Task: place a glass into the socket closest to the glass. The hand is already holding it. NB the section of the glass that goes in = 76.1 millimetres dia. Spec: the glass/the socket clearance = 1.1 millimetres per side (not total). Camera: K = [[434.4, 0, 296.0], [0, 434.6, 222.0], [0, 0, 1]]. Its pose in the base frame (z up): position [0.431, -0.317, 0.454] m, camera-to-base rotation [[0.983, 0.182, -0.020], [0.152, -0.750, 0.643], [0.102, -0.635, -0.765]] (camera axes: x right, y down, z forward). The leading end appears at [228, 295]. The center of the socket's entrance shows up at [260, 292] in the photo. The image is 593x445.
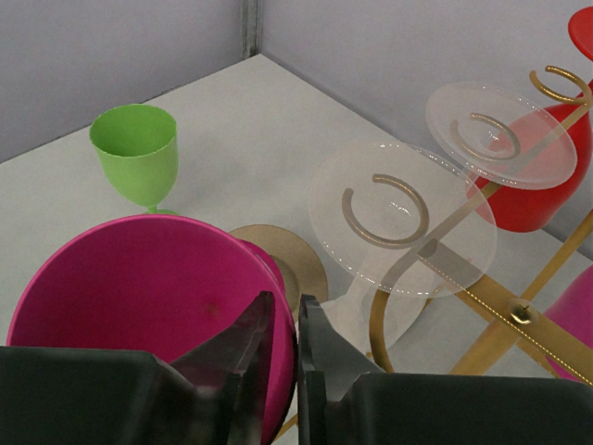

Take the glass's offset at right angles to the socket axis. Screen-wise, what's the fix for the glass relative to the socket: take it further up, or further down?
Take it further down on the screen.
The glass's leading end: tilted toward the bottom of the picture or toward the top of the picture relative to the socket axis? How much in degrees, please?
2 deg up
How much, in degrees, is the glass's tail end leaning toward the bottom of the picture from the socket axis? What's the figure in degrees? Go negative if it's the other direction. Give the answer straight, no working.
2
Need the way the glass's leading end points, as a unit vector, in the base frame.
[-0.03, 0.59, -0.80]
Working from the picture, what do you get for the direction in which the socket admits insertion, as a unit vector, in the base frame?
[-0.01, 0.57, -0.82]
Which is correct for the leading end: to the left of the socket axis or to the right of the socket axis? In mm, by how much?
10.6 mm left
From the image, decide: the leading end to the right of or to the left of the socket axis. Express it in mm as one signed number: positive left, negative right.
10.6
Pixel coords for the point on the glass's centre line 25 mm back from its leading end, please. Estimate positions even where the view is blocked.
[222, 299]
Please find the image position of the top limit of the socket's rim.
[260, 253]
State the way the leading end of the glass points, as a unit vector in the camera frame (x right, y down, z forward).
[-0.02, 0.06, 1.00]
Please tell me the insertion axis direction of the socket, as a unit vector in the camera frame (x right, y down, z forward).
[-0.01, 0.09, 1.00]
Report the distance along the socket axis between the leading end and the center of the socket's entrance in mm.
Hard to tell when looking along the axis: roughly 118 to 163 mm. A side view would help.
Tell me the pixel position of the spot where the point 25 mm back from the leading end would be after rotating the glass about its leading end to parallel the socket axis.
[222, 298]
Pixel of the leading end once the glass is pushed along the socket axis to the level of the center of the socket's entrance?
[249, 283]
